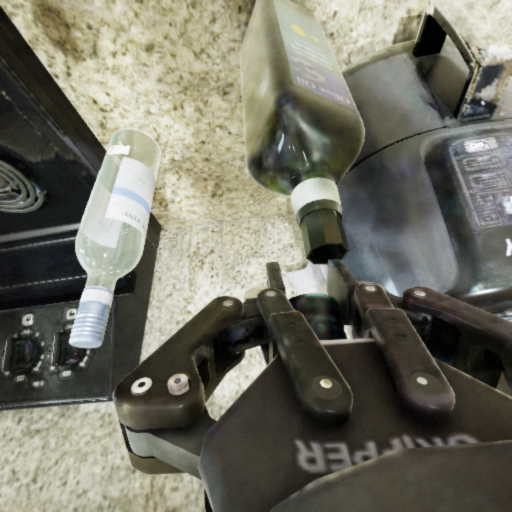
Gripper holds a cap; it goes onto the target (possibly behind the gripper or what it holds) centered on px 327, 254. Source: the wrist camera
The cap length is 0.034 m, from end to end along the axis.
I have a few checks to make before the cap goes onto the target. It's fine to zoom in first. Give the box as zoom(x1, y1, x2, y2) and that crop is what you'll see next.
zoom(220, 200, 390, 370)
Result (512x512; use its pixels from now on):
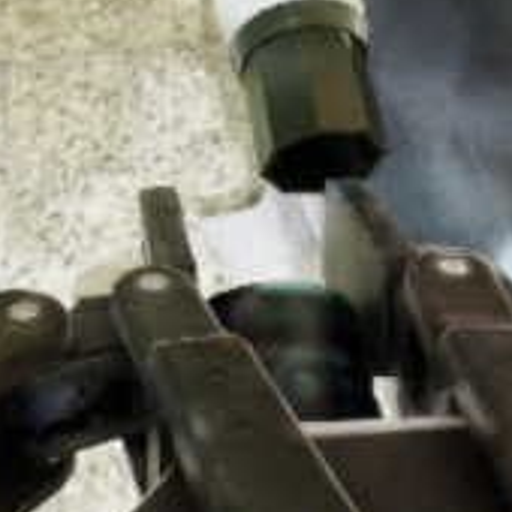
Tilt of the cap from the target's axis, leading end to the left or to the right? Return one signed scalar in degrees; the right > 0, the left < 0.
-1
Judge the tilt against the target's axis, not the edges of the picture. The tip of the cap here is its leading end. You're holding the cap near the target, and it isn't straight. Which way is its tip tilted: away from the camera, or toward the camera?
away
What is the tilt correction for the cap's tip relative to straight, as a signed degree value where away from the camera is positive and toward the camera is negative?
-8°
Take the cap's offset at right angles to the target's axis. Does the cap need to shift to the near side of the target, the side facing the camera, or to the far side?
far
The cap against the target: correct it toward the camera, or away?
away
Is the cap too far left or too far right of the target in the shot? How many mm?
Left, 16 mm
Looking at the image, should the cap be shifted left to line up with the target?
No
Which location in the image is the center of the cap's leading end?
(268, 327)
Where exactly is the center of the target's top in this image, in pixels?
(323, 163)
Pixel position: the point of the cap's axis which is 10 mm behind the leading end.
(277, 379)
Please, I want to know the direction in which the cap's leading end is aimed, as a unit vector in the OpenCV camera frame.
[-0.04, -0.76, 0.65]
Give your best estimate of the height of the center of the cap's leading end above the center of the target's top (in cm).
3.5
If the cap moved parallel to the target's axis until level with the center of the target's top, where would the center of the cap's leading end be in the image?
(241, 163)
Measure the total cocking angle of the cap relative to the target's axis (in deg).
8
